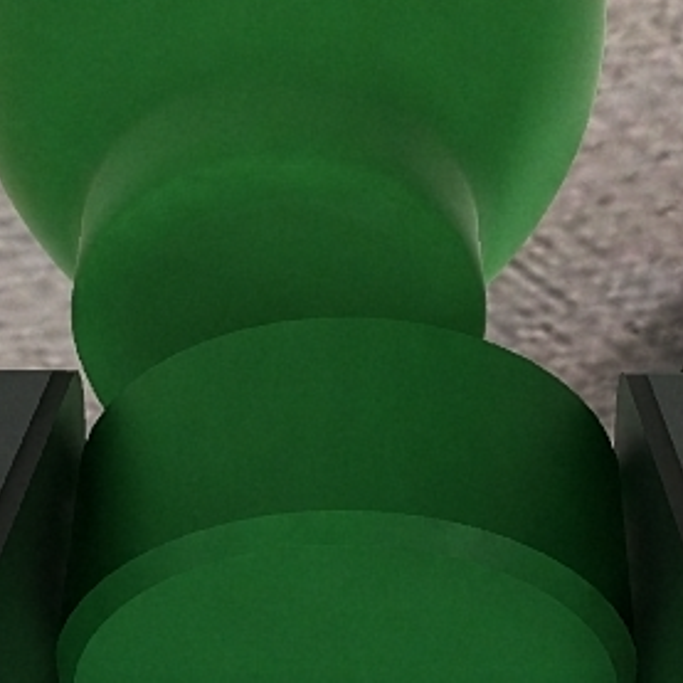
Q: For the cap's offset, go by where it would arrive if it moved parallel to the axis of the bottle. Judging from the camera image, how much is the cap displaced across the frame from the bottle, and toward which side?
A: 5.4 mm toward the right

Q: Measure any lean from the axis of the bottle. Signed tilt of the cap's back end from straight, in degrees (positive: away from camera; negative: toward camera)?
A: +11°

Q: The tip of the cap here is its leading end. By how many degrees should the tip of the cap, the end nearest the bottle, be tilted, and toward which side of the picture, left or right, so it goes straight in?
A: 2° to the left
